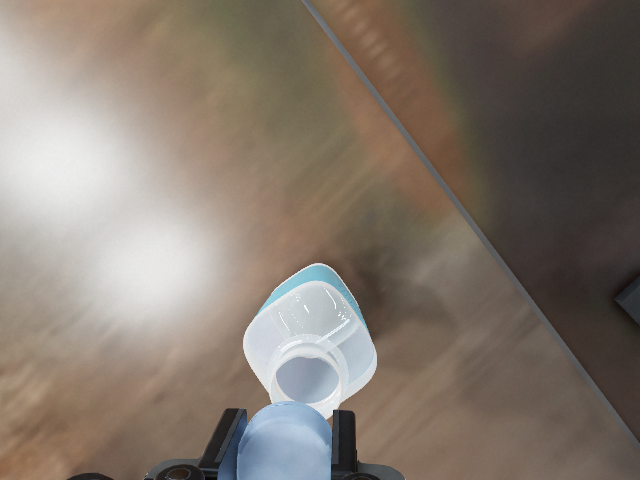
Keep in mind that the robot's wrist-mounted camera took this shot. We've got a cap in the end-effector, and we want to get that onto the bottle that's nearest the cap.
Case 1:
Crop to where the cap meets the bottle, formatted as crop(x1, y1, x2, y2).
crop(230, 280, 430, 480)
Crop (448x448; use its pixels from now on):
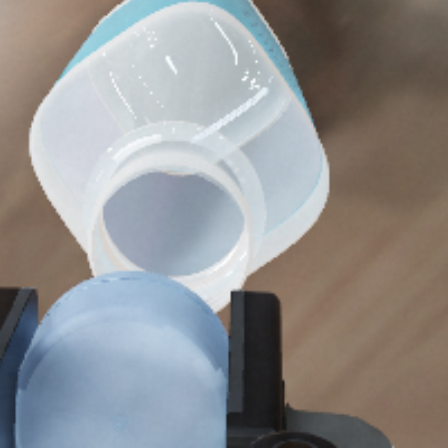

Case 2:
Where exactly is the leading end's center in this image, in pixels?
[131, 374]

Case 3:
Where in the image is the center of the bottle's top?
[170, 246]

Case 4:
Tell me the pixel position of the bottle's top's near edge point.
[181, 164]

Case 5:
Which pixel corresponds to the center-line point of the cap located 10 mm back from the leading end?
[125, 403]

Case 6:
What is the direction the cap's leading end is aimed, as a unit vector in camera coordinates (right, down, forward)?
[0.03, 0.02, 1.00]

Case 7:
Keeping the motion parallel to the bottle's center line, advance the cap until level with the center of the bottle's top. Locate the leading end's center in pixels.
[138, 330]

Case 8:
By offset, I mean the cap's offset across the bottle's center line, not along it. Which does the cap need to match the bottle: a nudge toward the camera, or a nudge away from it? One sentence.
It needs a nudge toward the camera.

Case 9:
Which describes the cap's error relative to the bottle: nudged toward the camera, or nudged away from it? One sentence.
It's nudged away from the camera.

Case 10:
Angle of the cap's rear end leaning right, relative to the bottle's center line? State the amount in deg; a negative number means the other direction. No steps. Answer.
-2

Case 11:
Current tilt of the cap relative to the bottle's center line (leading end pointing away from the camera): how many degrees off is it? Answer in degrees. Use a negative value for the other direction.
+4

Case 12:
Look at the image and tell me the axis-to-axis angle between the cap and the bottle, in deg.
4
